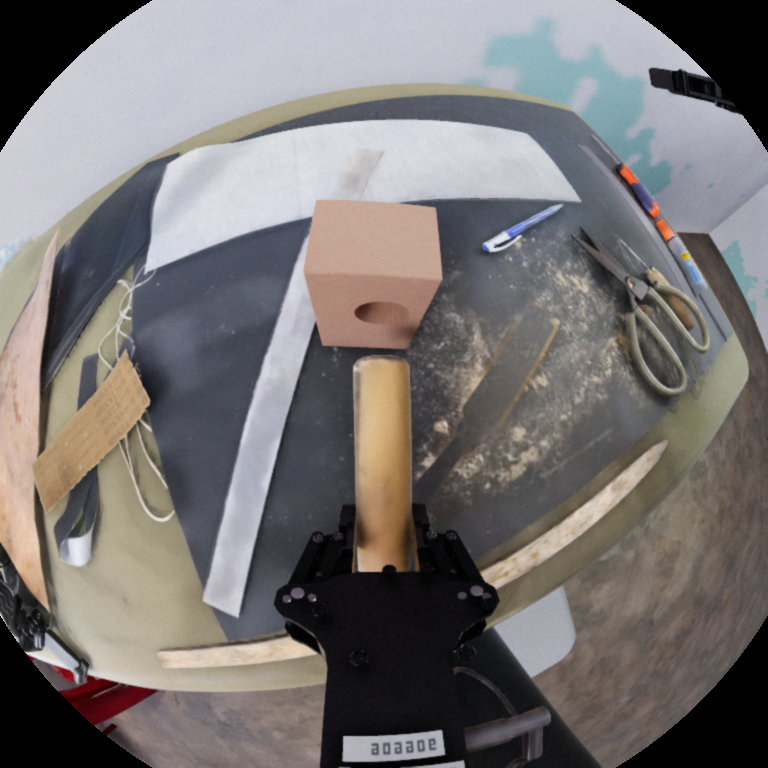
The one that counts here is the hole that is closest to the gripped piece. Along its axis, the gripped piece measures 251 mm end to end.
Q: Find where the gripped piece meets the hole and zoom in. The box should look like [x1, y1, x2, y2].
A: [160, 250, 550, 640]
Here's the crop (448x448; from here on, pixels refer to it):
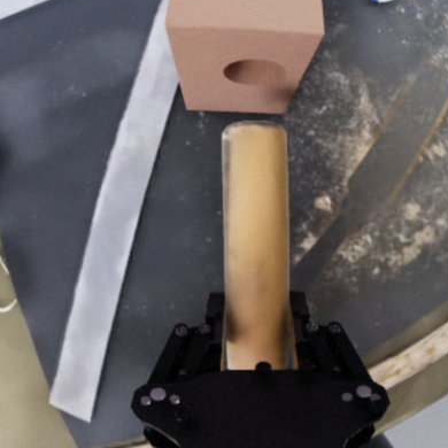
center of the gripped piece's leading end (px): (254, 125)
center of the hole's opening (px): (254, 73)
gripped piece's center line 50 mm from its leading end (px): (255, 228)
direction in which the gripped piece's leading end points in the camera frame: [-0.01, -0.99, 0.14]
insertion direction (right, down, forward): [0.02, -0.98, 0.21]
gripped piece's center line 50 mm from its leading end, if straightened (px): (252, 228)
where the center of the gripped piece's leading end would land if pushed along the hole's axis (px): (255, 73)
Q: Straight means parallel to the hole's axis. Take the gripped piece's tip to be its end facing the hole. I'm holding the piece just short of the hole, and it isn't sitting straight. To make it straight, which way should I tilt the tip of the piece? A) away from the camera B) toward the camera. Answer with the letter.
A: A
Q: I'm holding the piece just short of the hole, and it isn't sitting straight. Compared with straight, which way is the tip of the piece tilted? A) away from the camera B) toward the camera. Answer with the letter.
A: B
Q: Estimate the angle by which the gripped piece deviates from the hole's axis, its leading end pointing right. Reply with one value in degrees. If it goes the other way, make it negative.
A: -1
